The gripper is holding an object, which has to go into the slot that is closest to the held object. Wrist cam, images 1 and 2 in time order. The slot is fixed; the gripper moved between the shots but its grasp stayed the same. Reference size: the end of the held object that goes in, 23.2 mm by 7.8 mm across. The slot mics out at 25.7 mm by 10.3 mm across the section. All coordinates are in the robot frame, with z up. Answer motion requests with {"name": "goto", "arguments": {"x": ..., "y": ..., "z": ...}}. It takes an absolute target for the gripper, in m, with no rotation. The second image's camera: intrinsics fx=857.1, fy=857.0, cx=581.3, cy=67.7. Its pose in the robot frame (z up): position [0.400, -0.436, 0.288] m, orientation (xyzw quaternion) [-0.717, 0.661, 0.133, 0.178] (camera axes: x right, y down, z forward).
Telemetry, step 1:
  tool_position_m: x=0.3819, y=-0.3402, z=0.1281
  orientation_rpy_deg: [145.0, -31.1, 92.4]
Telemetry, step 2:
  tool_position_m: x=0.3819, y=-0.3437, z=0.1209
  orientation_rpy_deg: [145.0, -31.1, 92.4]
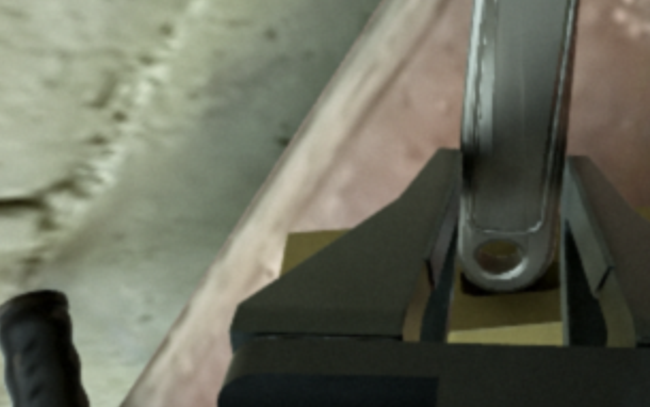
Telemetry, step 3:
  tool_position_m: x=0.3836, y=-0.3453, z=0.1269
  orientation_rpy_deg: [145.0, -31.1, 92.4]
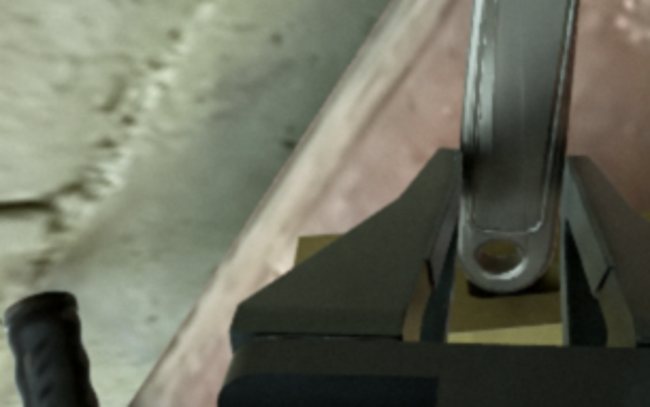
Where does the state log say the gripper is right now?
x=0.3836, y=-0.3453, z=0.1269
